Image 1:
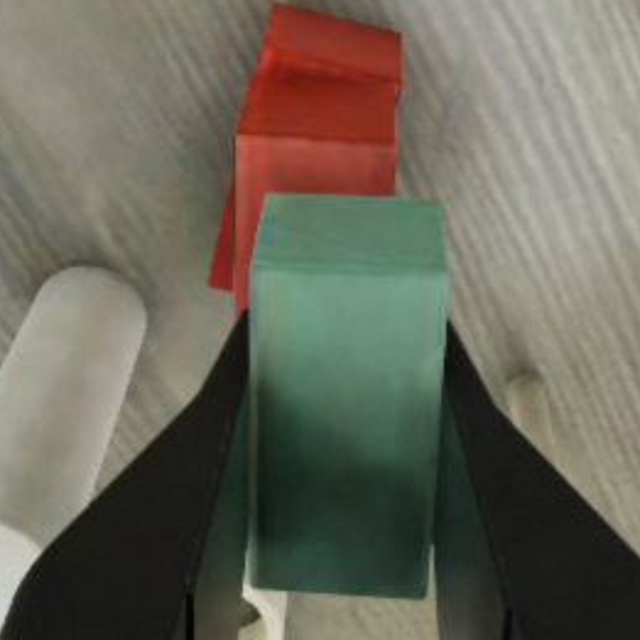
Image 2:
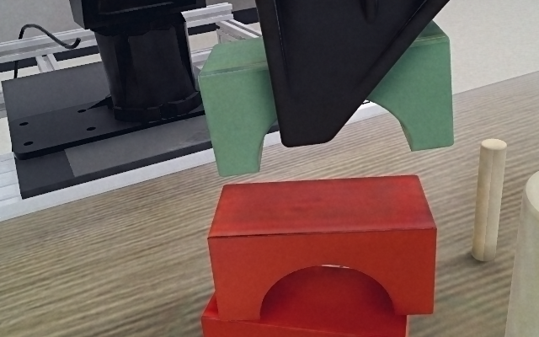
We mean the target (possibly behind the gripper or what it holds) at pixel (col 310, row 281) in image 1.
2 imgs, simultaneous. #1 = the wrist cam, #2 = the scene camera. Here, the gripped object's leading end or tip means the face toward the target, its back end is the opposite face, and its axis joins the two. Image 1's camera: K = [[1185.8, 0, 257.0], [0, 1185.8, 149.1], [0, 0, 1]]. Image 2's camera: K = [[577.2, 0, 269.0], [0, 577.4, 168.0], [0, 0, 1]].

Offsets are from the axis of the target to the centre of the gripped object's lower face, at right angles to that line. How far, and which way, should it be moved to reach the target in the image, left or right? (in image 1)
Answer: 7.7 mm left
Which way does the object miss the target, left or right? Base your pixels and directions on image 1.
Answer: right
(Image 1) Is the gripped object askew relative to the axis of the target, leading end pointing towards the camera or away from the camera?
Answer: Away
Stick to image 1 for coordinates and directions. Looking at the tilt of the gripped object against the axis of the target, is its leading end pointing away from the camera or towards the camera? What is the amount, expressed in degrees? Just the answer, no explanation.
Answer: Away, 4.9°
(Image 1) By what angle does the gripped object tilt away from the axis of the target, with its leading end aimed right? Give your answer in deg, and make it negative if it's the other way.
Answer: -0.2
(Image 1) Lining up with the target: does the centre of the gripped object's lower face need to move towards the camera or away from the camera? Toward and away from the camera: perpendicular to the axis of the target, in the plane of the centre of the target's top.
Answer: Towards
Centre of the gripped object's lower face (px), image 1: (346, 351)
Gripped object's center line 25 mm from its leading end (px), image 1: (343, 429)
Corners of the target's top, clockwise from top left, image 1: (231, 133), (398, 141), (382, 415), (232, 405)
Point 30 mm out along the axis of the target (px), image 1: (300, 374)
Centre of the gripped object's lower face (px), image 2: (331, 139)
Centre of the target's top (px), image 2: (319, 203)
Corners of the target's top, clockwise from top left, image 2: (220, 183), (418, 173), (439, 228), (206, 238)
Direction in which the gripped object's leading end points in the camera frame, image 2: [0.17, 0.88, 0.43]
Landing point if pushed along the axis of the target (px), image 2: (333, 189)
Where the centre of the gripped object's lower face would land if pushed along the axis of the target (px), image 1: (349, 303)
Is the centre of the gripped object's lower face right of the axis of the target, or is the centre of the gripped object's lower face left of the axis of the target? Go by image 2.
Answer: Right
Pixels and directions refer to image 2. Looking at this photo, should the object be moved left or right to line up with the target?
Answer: It should be moved left.
